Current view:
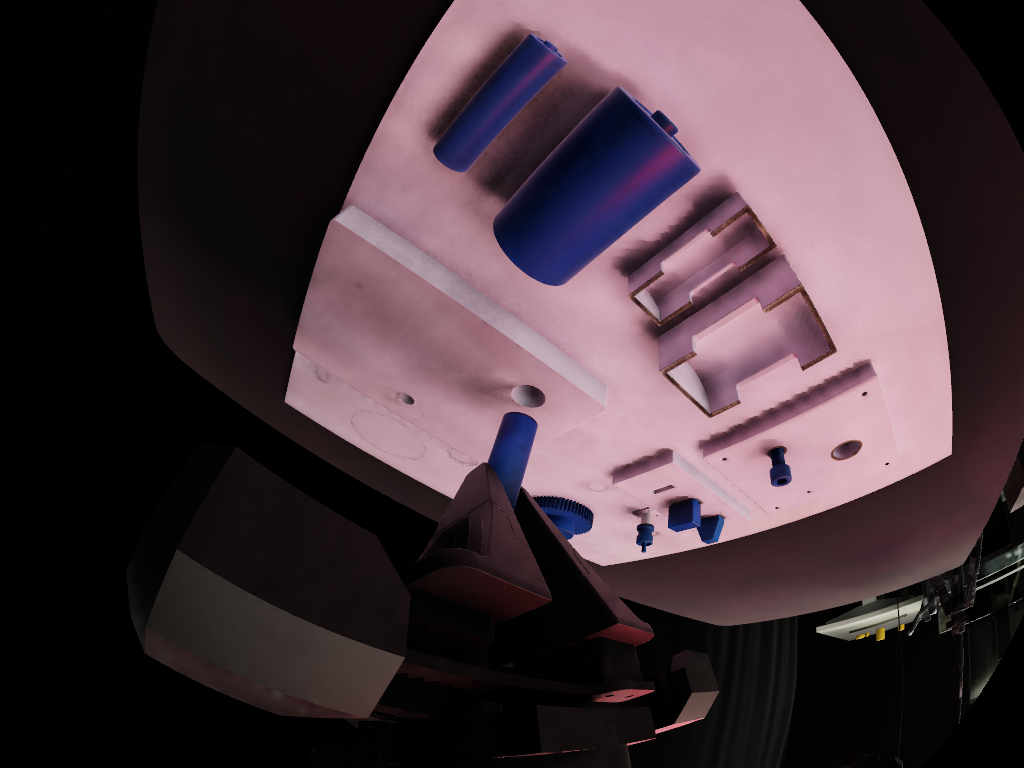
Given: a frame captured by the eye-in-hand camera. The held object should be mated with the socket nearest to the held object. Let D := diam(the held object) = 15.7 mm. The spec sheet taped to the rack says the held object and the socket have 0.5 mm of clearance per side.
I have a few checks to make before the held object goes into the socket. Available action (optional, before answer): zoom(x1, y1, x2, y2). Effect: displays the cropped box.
zoom(410, 300, 620, 510)
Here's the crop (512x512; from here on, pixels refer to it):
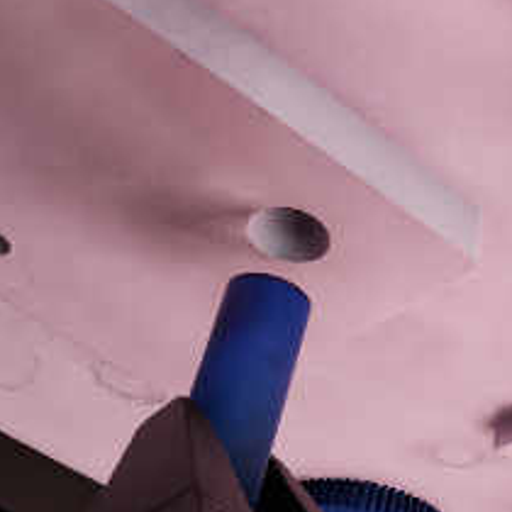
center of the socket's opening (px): [288, 235]
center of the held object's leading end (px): [269, 296]
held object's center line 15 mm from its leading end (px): [246, 369]
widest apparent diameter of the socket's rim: 84 px
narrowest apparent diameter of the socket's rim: 52 px
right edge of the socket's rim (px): [329, 246]
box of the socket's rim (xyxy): [247, 207, 329, 262]
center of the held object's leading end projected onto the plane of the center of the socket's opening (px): [293, 205]

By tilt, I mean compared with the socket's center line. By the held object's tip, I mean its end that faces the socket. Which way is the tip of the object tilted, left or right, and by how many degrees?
Right, 1.8 degrees

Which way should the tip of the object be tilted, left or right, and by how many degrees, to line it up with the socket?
Left, 1.8 degrees

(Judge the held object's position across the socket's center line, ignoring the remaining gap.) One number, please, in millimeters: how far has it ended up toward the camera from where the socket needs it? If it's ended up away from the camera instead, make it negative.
+10 mm

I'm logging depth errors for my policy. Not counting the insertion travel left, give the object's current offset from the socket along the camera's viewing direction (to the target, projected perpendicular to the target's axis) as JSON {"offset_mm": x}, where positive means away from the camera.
{"offset_mm": -10}

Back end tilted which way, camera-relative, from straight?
Away from the camera.

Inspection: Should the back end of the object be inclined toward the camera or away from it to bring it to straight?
The back end should be inclined 4.0° toward the camera.
